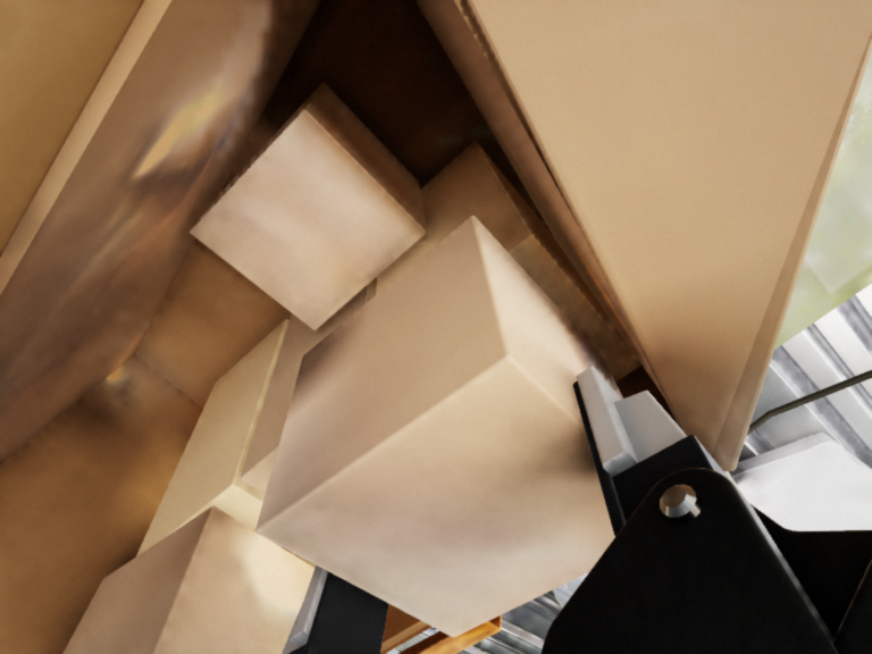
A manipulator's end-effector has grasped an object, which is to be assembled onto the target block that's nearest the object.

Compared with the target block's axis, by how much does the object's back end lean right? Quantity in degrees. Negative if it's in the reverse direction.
-2
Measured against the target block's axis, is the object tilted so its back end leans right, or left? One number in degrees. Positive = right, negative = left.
-2
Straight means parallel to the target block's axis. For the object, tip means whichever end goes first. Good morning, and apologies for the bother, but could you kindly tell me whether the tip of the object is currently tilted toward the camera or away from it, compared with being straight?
Toward
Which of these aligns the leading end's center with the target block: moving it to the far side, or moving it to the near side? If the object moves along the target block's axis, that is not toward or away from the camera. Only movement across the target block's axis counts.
Far side
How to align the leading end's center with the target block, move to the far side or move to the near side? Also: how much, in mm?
8.8 mm to the far side
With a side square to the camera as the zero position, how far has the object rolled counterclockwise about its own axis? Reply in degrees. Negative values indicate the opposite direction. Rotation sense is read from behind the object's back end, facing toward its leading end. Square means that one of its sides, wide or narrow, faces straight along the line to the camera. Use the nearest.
+35
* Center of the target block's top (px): [509, 363]
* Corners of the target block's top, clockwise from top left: [371, 360], [530, 234], [640, 367], [493, 463]
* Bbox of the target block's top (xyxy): [371, 234, 640, 463]
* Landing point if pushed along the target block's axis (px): [453, 351]
